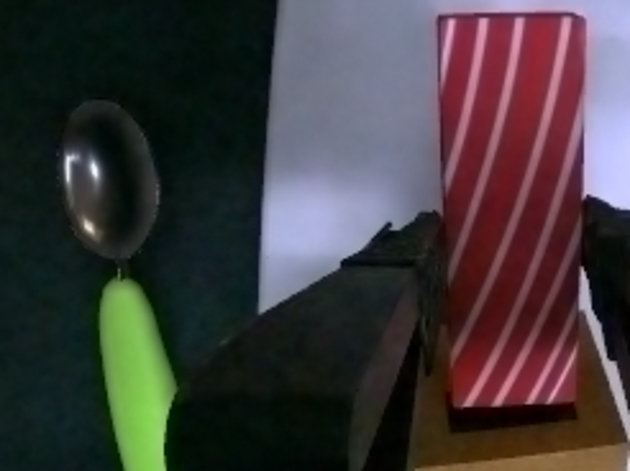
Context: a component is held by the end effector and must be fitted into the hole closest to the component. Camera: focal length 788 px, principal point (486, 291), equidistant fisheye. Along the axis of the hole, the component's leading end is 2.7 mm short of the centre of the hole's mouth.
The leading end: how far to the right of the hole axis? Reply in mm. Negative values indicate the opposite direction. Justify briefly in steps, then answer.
Leading end at (511, 393), hole at (510, 405)
Gap along the axis ≈ 2.7 mm
Pushed straight in, it lands at (511, 402)
Its miss has a component of 0.9 px to the right
Scale that way ≈ 4.81 px/mm
Offset = 0.9 / 4.81 = 0.2 mm
Answer: 0.2
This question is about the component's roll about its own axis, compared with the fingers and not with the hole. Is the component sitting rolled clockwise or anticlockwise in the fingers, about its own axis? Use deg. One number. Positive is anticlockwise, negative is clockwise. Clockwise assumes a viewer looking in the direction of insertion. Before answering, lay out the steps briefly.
Across its leading end, its midline runs from (450, 397) to (570, 389)
Square in the fingers, that would run from (450, 395) to (571, 391)
So it's rolled about 4° anticlockwise
Answer: 4
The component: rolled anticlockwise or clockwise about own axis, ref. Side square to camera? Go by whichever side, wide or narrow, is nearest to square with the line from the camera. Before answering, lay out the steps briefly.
Across its leading end, its midline runs from (450, 397) to (570, 389)
Square to the camera, that would run from (450, 393) to (571, 393)
So it's rolled about 8° anticlockwise
Answer: Anticlockwise
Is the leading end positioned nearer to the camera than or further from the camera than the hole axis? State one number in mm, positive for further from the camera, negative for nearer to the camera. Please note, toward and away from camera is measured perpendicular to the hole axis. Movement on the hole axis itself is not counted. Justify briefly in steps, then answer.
Leading end at (511, 393), hole at (510, 405)
Gap along the axis ≈ 2.7 mm
Pushed straight in, it lands at (511, 402)
Its miss has a component of 3.0 px further from the camera
Scale that way ≈ 3.52 px/mm
Offset = 3.0 / 3.52 = 0.9 mm
Answer: 0.9
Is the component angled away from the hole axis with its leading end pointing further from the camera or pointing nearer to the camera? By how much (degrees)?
14° nearer
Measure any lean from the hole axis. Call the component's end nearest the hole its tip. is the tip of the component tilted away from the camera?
no
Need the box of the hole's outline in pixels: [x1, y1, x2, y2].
[444, 378, 578, 434]
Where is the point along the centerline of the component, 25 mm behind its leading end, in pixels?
(511, 283)
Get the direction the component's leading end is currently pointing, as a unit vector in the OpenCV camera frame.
[0.01, 0.90, 0.43]
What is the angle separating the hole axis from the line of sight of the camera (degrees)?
43
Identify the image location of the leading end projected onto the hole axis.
(510, 396)
